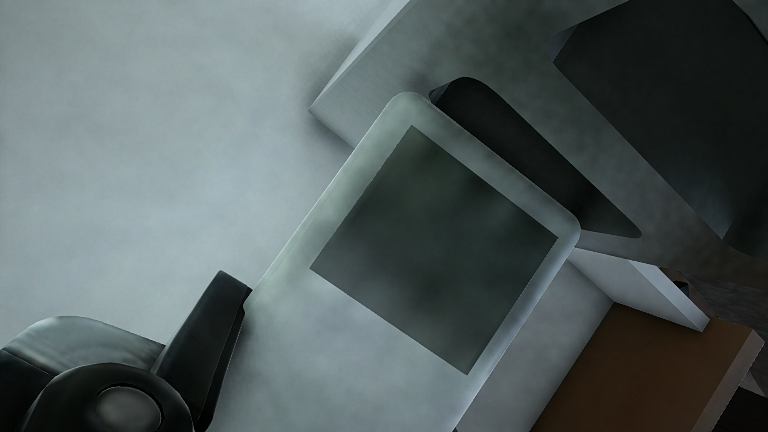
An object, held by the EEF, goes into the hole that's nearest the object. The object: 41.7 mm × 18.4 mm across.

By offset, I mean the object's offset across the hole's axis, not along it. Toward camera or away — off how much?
5 mm away from the camera.
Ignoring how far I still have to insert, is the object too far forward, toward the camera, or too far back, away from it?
It's too far back.
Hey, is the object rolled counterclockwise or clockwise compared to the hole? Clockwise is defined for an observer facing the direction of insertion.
Counterclockwise
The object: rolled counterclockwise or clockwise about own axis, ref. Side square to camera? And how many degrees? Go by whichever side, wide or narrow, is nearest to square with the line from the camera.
Clockwise, 15 degrees
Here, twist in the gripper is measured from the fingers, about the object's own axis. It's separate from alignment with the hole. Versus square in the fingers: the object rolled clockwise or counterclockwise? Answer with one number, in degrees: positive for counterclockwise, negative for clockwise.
7
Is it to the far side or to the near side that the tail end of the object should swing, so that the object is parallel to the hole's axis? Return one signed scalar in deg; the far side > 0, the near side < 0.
-1
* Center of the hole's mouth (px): (532, 165)
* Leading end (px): (486, 159)
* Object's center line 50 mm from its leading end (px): (329, 385)
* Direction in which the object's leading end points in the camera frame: [0.58, -0.81, 0.08]
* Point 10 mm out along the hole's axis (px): (501, 212)
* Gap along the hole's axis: 2 mm
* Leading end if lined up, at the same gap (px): (527, 173)
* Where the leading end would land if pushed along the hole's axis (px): (491, 151)
